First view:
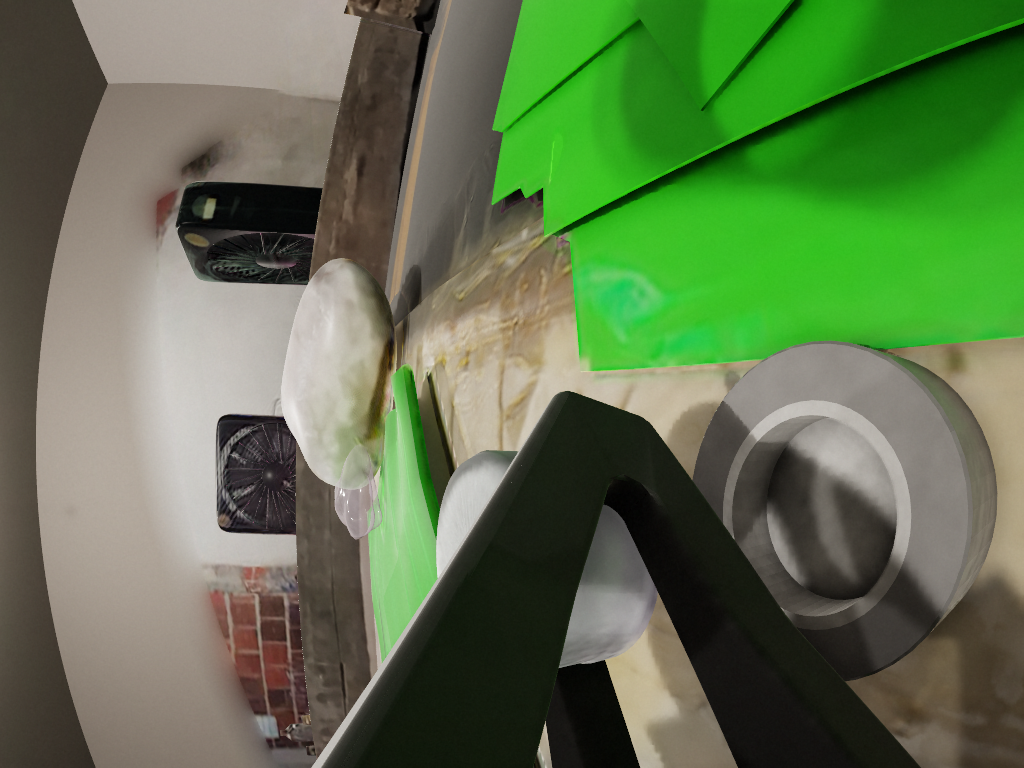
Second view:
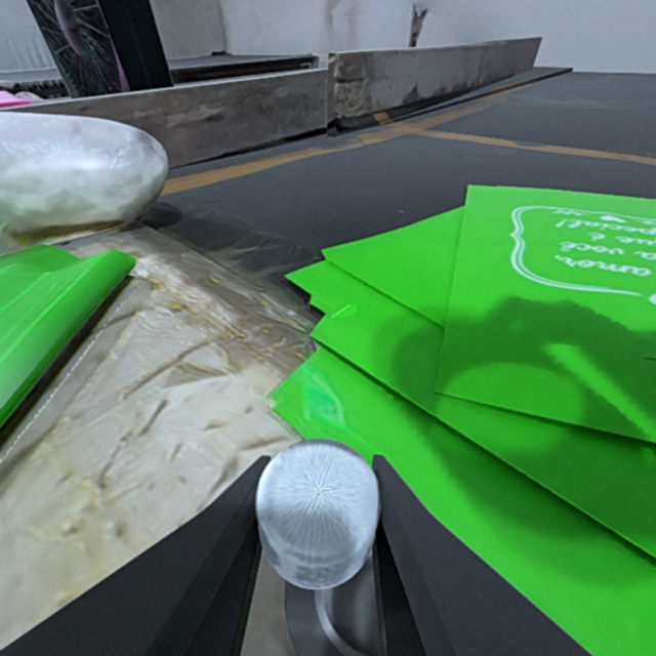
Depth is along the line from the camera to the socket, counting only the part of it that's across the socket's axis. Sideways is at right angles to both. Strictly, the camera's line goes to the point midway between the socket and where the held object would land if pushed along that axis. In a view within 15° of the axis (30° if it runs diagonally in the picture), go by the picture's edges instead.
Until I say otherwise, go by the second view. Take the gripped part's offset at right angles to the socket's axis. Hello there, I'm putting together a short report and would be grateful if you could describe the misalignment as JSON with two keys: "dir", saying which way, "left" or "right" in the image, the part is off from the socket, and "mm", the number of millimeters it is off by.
{"dir": "left", "mm": 16.5}
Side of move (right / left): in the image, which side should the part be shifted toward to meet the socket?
Right
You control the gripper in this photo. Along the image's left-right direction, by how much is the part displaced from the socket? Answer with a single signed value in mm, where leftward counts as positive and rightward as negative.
+16.5 mm
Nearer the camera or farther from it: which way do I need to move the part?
Nearer the camera.
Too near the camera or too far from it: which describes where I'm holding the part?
Too far from it.
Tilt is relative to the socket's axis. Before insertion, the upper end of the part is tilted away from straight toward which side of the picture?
Right
